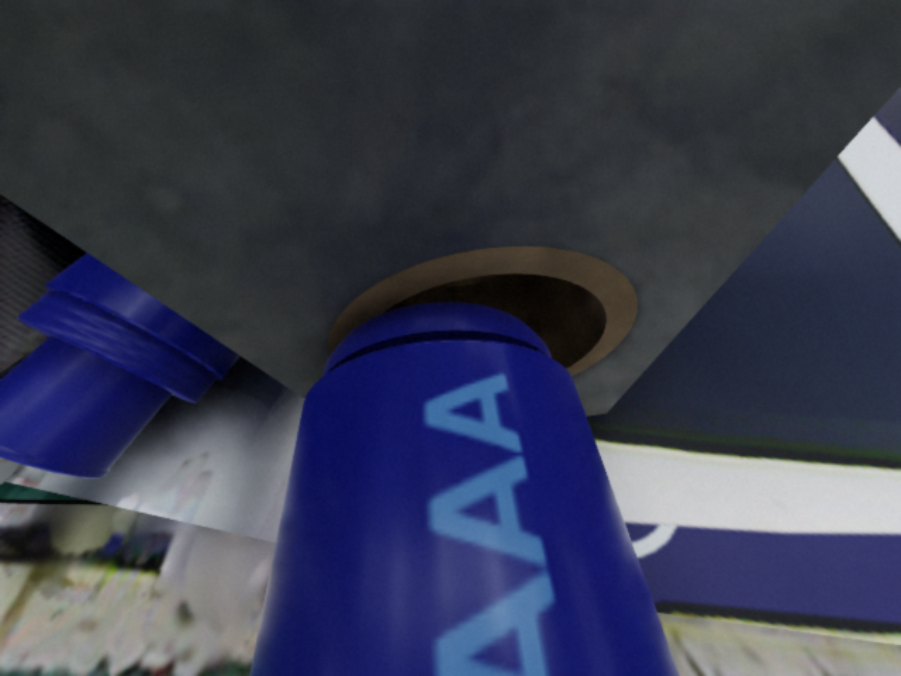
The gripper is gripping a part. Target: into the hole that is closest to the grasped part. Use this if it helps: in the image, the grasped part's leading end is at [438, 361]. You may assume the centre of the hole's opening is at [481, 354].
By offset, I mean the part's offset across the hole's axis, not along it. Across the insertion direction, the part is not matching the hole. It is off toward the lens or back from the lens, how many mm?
Toward the lens, 2.5 mm.
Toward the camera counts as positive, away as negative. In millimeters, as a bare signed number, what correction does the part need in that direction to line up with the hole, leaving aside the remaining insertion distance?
-2.5
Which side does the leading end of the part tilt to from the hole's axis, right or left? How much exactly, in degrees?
1° right
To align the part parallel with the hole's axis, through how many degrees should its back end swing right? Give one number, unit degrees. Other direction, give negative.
1
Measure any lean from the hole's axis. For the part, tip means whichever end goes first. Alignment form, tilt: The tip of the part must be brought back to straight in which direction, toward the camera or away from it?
The tip must be brought back 4° toward the camera.
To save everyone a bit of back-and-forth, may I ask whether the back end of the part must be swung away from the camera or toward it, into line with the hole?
Away
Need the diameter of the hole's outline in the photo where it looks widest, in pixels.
250
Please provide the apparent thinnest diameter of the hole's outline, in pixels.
118
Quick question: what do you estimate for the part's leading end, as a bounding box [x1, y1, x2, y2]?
[333, 293, 538, 402]
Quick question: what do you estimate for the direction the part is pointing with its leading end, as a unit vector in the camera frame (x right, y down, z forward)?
[-0.09, -0.82, 0.56]
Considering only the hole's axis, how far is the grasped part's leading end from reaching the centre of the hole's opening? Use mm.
1.5 mm
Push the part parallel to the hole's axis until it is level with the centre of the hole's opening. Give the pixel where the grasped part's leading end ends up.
[437, 352]
